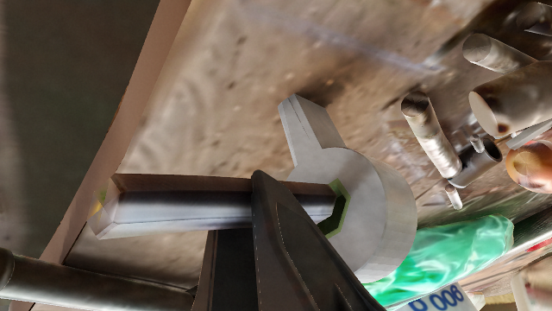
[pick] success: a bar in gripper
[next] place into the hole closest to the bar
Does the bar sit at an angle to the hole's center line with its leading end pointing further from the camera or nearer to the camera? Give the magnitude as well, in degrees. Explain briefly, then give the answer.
If it were straight, the bar would be seen about 37° from end-on
It's seen about 31° from end-on
Its tail end leans 37 - 31 = 6° nearer to the camera, so its leading end points further from the camera
Answer: 6° further

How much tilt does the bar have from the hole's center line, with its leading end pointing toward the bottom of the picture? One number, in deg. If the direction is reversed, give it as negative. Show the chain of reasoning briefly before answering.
Leading end at (323, 204)
50 mm back along its center line: (227, 205)
If it were straight, that would be at (217, 179)
The difference has a component of 22.7 px toward the bottom of the picture
At about 3.71 px/mm, that's 22.7 / 3.71 = 6.1 mm
Its tail end leans asin(6.1 / 50) = 7° that way, so its leading end points toward the top of the picture
Answer: -7

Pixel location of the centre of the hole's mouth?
(326, 212)

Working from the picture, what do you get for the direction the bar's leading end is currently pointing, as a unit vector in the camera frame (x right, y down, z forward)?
[0.59, 0.07, 0.80]

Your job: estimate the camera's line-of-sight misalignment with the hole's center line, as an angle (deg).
36

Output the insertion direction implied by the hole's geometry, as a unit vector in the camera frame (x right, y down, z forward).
[0.66, 0.21, 0.73]

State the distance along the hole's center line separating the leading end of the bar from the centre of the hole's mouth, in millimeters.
2.2

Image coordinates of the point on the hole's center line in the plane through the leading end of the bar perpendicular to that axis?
(322, 211)

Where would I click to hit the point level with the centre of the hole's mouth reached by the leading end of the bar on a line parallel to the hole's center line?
(327, 205)

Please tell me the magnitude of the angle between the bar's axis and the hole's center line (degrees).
10
